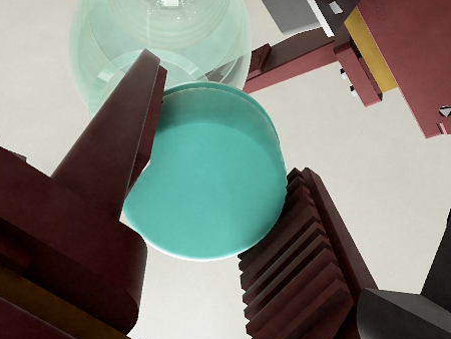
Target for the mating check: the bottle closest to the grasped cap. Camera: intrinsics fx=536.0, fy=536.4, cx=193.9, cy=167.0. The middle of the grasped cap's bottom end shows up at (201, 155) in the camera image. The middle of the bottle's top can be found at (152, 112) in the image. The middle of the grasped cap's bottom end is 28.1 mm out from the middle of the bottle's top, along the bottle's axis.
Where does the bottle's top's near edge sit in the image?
(153, 50)
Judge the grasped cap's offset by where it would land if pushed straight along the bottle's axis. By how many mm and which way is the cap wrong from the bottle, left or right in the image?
12.0 mm right
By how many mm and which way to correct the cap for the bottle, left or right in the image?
12.0 mm left
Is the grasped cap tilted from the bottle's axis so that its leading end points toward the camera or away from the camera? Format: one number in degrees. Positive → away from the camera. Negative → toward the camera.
4.5
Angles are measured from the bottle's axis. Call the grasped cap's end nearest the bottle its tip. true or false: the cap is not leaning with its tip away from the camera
false
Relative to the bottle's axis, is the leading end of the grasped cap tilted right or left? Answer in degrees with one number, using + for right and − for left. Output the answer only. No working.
1.4
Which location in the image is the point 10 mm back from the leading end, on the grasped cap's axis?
(201, 176)
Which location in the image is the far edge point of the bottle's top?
(151, 168)
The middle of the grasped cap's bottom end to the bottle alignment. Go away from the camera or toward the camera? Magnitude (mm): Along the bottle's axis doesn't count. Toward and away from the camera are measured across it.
away, 3.5 mm
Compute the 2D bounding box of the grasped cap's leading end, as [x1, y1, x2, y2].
[124, 80, 278, 221]
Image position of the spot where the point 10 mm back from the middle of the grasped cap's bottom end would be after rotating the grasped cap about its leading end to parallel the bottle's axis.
(202, 180)
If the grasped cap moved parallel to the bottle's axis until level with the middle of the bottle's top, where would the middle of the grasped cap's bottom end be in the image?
(199, 102)
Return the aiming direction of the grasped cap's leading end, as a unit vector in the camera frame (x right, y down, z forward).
[0.01, -0.44, 0.90]
